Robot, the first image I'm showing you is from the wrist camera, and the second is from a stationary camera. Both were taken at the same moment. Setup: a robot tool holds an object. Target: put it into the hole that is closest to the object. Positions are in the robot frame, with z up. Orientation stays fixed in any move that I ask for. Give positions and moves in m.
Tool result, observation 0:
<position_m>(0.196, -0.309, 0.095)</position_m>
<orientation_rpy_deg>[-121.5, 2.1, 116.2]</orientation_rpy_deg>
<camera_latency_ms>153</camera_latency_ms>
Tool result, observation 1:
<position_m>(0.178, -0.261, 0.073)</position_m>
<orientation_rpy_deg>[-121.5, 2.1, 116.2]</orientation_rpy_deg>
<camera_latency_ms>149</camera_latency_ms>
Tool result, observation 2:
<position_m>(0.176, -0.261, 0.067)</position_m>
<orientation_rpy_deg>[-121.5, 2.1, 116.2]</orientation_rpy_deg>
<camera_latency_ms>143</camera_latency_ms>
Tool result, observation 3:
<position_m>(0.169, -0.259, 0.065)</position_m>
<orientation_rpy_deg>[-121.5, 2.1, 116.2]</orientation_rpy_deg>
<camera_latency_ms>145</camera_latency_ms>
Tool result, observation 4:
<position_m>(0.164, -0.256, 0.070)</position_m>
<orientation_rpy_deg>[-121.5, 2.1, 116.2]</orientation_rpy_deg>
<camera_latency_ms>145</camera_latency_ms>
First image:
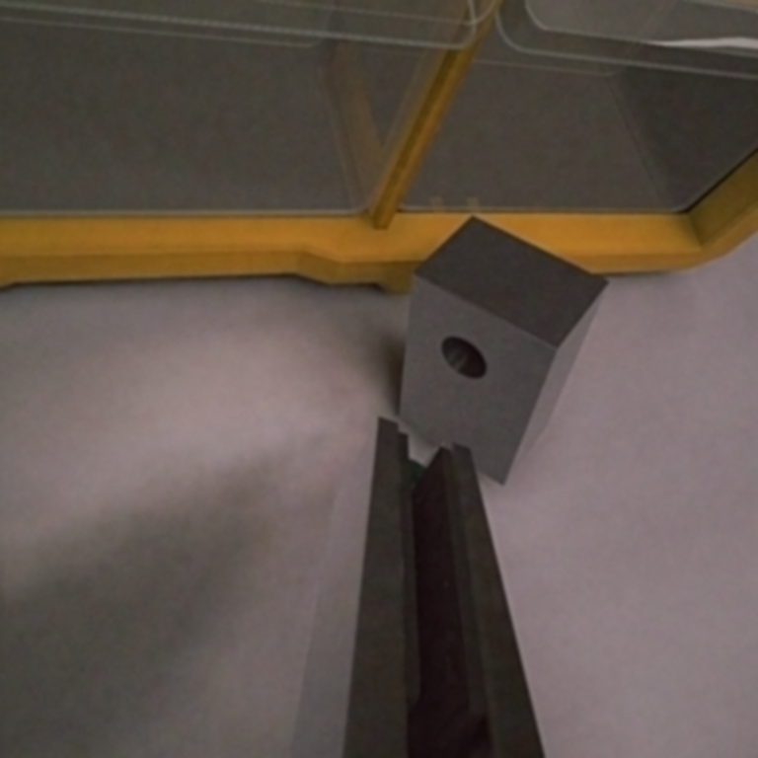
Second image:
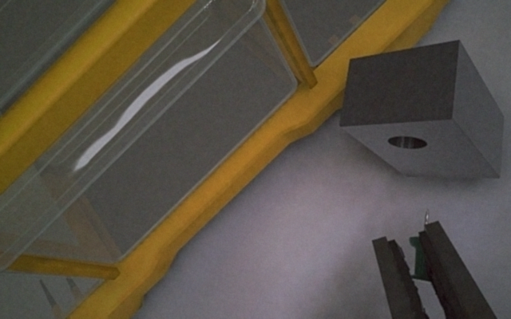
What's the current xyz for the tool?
(0.164, -0.256, 0.070)
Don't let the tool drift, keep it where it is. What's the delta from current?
(0.000, 0.000, 0.000)
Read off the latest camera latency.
145 ms
